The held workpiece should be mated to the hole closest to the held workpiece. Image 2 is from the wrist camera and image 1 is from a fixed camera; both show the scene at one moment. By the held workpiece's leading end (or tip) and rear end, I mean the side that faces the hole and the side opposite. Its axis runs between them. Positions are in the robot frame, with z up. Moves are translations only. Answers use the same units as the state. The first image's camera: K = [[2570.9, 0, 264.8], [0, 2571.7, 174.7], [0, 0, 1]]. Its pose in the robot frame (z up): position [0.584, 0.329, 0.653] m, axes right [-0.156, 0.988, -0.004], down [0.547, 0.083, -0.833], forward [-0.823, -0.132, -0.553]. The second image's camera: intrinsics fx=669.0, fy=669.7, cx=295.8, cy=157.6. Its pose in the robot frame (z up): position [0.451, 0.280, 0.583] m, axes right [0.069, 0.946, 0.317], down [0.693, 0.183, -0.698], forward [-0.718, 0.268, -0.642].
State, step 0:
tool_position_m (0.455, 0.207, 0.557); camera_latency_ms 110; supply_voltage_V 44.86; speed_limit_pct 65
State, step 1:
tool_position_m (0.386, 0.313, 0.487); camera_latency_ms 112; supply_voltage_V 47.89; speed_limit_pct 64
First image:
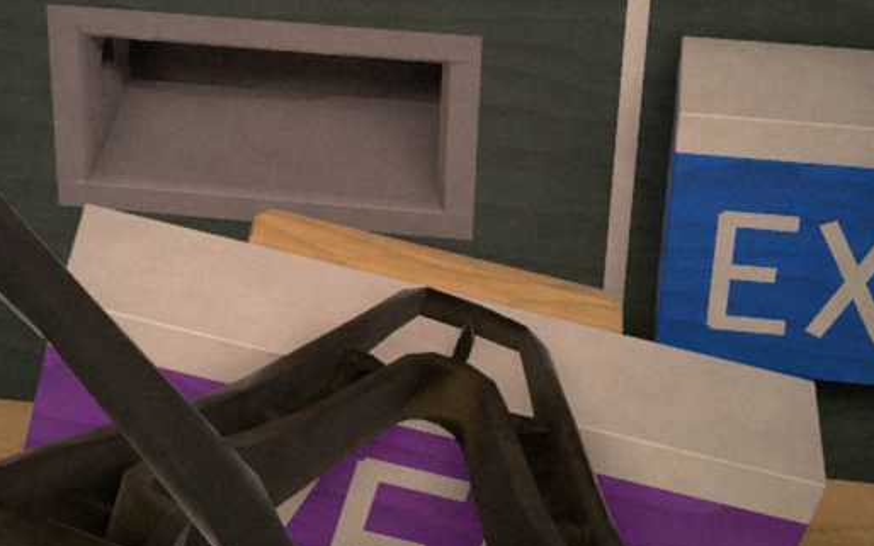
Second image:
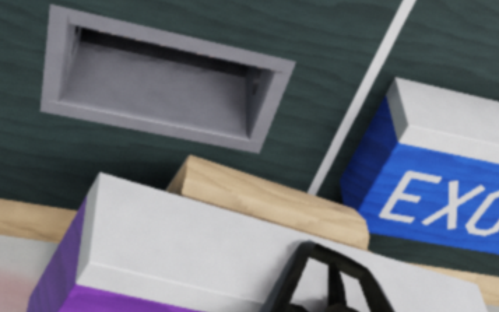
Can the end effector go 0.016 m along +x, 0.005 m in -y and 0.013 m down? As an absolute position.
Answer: (0.402, 0.308, 0.474)
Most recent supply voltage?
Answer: 47.89 V
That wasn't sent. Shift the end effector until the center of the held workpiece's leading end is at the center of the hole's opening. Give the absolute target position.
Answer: (0.360, 0.292, 0.492)
